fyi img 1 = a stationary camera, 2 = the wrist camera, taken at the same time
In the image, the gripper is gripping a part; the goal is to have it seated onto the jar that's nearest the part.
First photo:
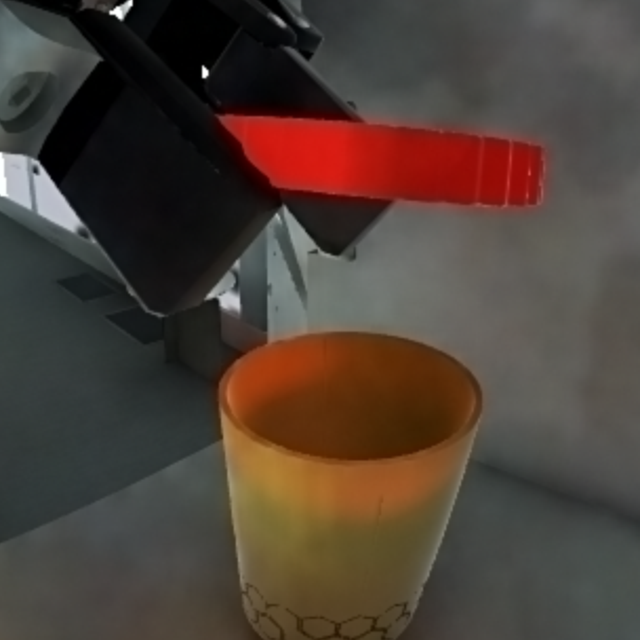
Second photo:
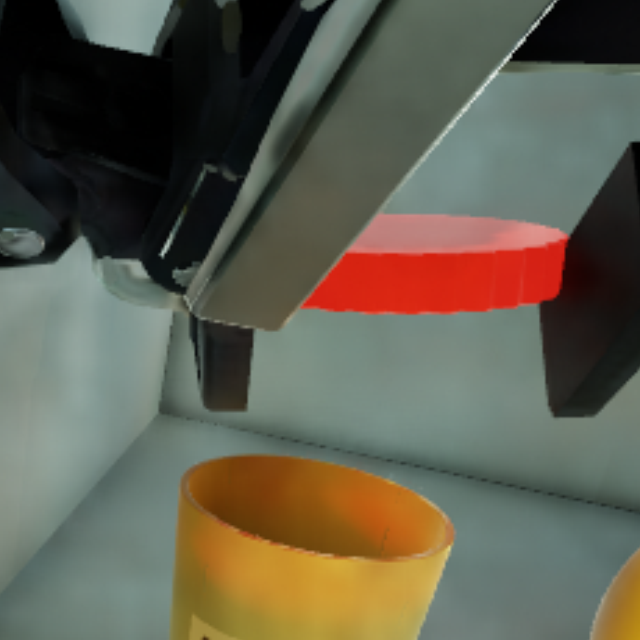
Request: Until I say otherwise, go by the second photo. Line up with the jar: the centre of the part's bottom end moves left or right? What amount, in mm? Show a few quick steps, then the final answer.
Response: Lower end at (390, 284), jar at (317, 502)
Gap along the axis ≈ 35.3 mm
Pushed straight on, it lands at (342, 499)
Its miss has a component of 23.9 px right
Scale that way ≈ 6.15 px/mm
Offset = 23.9 / 6.15 = 3.9 mm
Answer: 3.9 mm left

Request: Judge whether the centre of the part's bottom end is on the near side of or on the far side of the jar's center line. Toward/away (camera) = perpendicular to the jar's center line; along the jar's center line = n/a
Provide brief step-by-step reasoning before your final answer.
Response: The second photo: lower end at (390, 284), jar at (317, 502)
The first photo: lower end at (365, 184), jar at (351, 386)
Let g be the gap along the axis, d the offset away from the second photo's camera, and s the offset to the right in the second photo
s ≈ 3.9 mm
In the second photo it looks 34.5 mm out along the axis: 0.94 g + 0.34 d = 34.5
In the first photo it looks 1.0 mm across the axis (right is positive): 0.83 d - 0.56 s = 1.0
Solving: g = 35.3 mm, d = 3.8 mm
Answer: Far side

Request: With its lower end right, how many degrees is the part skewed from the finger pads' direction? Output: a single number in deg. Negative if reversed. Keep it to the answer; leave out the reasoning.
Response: 2

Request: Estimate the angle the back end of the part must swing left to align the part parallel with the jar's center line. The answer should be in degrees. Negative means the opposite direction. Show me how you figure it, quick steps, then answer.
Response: Lower end at (390, 284)
10 mm back along its center line: (395, 215)
If it were straight, that would be at (406, 216)
The difference has a component of 11.0 px left
At about 6.8 px/mm, that's 11.0 / 6.8 = 1.6 mm
Its back end leans asin(1.6 / 10) = 9° that way, so its lower end points right
Answer: -9
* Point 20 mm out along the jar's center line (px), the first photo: (357, 273)
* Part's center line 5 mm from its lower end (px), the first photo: (368, 149)
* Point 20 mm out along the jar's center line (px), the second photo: (342, 382)
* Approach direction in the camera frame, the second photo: [-0.15, 0.89, 0.42]
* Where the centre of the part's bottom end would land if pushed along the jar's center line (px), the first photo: (356, 402)

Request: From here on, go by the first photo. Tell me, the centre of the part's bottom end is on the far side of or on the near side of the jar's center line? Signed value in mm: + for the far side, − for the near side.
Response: -5.3
